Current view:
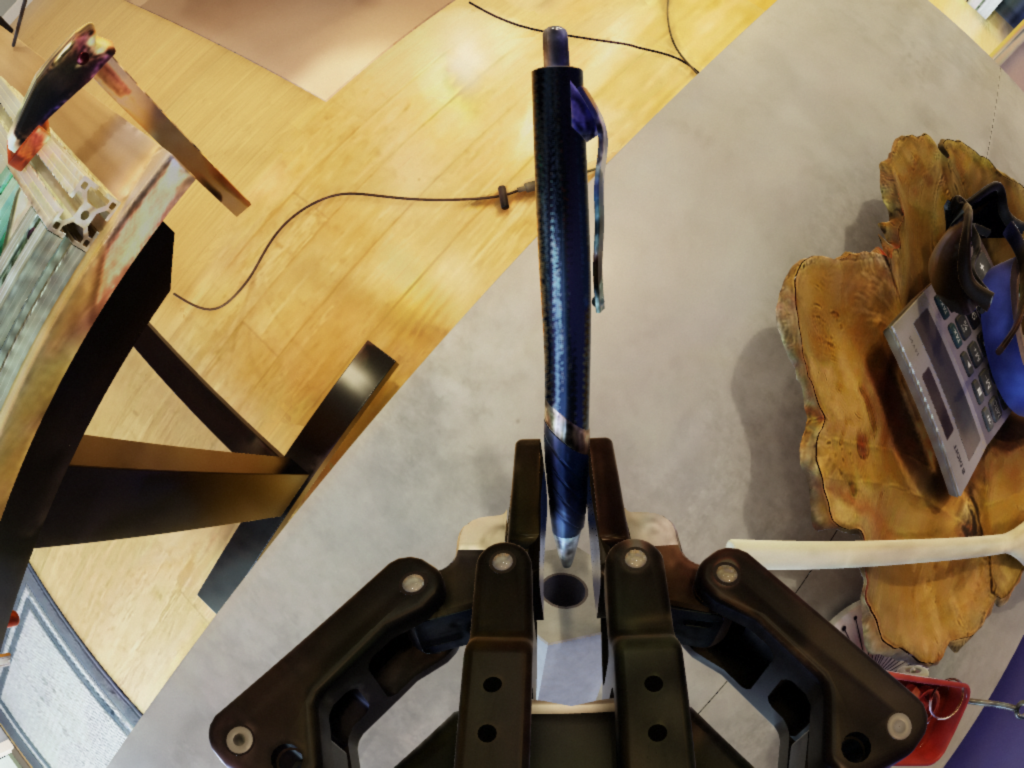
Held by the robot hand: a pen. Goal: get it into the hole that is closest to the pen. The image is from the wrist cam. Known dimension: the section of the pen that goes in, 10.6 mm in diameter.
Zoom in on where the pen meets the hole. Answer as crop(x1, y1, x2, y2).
crop(460, 460, 630, 630)
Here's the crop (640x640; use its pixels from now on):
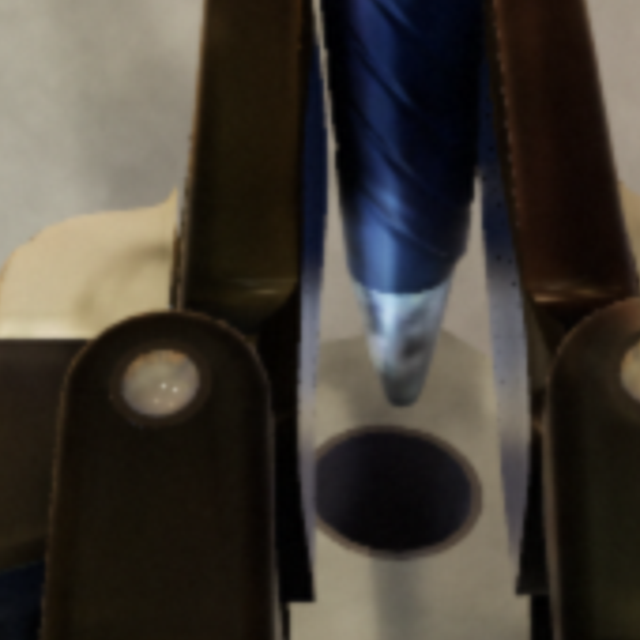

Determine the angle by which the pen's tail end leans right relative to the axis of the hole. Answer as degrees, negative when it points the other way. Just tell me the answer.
-6
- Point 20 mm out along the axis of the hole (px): (421, 310)
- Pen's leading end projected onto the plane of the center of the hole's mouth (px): (396, 429)
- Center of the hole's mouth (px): (390, 490)
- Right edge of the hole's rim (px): (472, 502)
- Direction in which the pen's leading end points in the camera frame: [0.05, 0.91, 0.41]
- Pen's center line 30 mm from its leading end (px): (405, 103)

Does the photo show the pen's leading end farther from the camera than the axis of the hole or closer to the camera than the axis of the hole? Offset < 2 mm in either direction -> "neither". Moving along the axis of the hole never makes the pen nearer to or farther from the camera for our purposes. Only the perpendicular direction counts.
Farther
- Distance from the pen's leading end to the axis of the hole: 7.0 mm
